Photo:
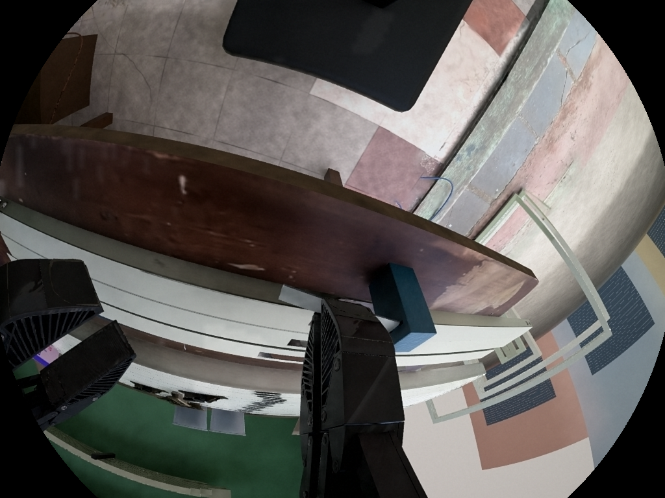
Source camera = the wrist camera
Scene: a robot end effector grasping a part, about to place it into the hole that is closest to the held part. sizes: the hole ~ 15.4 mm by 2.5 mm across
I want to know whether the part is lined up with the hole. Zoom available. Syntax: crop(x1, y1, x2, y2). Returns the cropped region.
crop(340, 270, 440, 370)
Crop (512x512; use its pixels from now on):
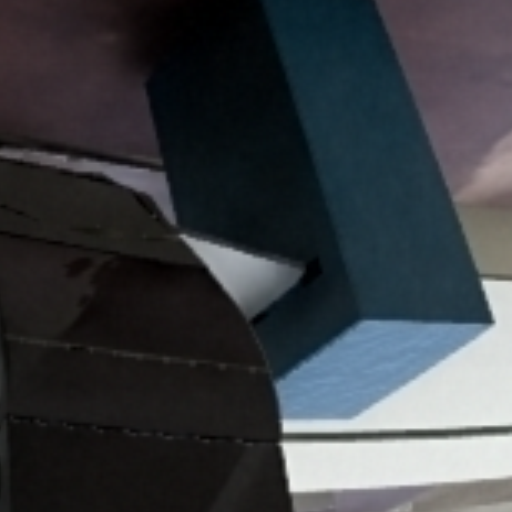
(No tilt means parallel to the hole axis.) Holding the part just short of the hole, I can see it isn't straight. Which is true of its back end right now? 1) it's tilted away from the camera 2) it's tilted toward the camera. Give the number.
1
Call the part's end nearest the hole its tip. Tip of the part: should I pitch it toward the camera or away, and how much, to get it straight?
Away, 9°
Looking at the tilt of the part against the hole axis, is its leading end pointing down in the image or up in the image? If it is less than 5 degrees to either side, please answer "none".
Down
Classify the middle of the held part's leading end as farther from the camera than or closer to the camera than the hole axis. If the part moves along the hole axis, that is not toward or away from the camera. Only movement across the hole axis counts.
Closer
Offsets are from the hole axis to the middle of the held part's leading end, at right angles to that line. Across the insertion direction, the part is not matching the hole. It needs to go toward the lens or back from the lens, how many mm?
Back from the lens, 1.7 mm.
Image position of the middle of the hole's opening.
(284, 292)
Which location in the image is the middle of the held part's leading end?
(277, 295)
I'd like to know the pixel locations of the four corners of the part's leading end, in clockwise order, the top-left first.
(247, 318), (308, 264), (308, 271), (248, 325)
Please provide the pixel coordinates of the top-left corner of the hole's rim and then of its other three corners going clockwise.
(248, 311), (317, 255), (322, 272), (252, 327)
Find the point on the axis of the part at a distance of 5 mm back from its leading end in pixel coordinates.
(244, 286)
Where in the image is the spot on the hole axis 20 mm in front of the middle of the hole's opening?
(155, 282)
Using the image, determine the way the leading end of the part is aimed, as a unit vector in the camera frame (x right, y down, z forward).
[0.92, 0.35, 0.16]
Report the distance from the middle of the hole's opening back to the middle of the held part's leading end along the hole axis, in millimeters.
2.4 mm
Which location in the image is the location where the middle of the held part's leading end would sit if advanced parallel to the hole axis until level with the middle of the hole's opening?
(291, 296)
